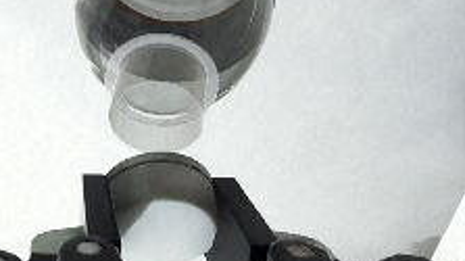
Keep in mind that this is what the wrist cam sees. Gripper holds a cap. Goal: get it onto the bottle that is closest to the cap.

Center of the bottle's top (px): (160, 84)
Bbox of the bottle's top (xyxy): [104, 36, 218, 127]
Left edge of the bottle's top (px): (103, 78)
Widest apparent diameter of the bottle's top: 115 px
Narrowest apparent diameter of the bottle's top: 91 px
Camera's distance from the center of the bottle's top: 18.4 cm
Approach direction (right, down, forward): [0.19, -0.67, 0.72]
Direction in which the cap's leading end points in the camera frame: [0.02, -0.68, 0.73]
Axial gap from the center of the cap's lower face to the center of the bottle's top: 27.1 mm
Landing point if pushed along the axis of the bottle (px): (164, 125)
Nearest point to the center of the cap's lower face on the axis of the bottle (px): (151, 150)
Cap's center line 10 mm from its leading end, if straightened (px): (152, 220)
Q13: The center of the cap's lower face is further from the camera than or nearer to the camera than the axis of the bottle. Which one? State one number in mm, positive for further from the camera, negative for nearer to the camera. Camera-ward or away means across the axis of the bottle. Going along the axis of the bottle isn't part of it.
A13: +14.9
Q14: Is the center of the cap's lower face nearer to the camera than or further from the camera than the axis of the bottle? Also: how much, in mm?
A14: 14.9 mm further
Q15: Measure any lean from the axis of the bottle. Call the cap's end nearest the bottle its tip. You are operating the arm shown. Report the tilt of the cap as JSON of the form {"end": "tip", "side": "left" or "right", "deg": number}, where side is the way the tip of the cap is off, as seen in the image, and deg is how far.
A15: {"end": "tip", "side": "left", "deg": 10}
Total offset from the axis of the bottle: 15.2 mm
